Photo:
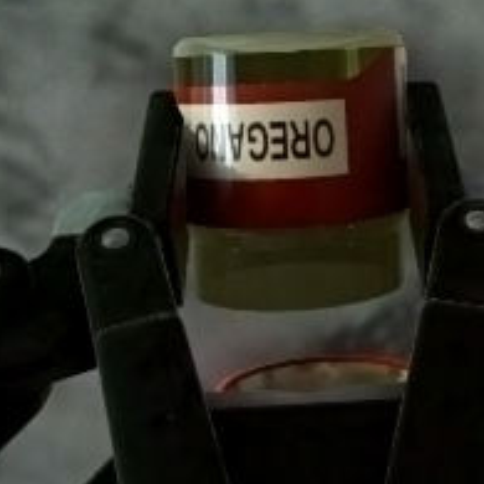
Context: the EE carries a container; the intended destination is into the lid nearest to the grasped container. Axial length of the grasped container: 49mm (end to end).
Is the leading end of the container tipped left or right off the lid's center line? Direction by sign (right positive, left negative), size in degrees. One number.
1
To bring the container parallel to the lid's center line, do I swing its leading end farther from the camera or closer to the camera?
Closer
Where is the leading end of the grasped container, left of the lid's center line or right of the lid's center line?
Left
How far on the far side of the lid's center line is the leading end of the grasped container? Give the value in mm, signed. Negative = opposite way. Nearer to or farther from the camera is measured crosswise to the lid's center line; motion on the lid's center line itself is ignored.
-3.3
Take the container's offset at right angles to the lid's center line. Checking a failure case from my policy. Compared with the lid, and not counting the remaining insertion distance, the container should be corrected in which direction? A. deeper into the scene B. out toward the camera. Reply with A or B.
A
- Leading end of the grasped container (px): (300, 284)
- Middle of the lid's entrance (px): (326, 385)
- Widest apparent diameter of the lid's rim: 209 px
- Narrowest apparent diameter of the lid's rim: 63 px
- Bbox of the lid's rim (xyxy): [221, 356, 429, 420]
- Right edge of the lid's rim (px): (429, 379)
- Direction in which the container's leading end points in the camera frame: [0.05, 1.00, -0.01]
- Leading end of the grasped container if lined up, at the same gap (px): (322, 280)
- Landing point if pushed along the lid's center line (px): (304, 391)
